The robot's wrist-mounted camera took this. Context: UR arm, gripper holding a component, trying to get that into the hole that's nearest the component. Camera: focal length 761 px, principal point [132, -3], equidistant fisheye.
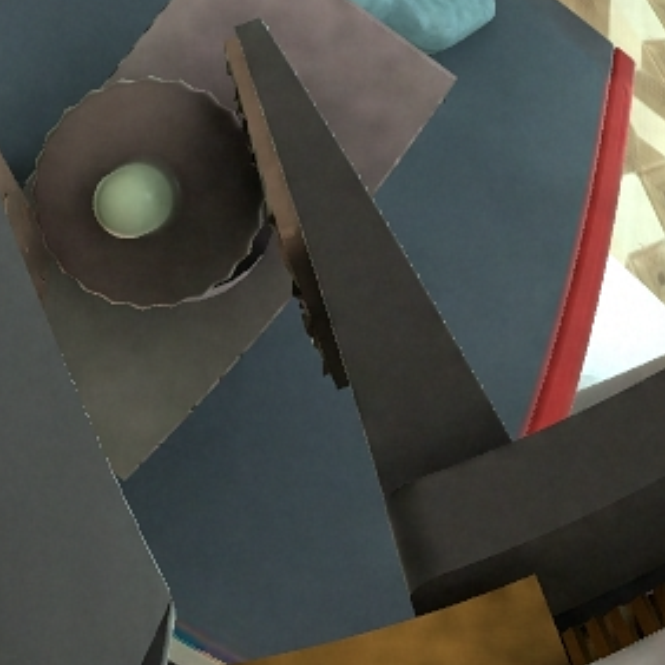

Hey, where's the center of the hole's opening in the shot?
[177, 204]
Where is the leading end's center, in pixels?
[153, 190]
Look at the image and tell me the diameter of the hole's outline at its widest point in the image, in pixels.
196 px
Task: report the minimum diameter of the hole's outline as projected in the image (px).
194 px
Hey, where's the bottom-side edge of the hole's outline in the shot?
[177, 302]
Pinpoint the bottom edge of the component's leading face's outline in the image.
[154, 300]
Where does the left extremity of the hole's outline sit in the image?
[81, 204]
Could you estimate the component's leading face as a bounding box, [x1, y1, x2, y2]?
[44, 77, 267, 299]
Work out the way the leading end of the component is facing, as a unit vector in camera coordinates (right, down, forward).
[0.18, 0.17, 0.97]
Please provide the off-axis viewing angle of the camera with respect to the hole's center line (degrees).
10 degrees
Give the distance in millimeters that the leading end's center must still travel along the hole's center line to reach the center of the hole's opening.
Hard to tell when looking along the axis: about 16 to 31 mm. A look from the side would settle it.
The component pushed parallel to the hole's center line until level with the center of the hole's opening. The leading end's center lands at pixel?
[175, 189]
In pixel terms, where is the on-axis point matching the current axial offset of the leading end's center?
[155, 207]
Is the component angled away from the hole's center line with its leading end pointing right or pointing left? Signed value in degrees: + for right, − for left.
-2
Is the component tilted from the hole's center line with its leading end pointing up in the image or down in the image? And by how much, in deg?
up, 4 degrees
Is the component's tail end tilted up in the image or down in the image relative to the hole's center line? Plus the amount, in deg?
down, 4 degrees
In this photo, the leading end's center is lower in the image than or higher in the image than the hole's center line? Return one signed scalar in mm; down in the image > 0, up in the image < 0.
-3
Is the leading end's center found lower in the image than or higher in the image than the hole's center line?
higher
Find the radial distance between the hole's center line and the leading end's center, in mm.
3 mm
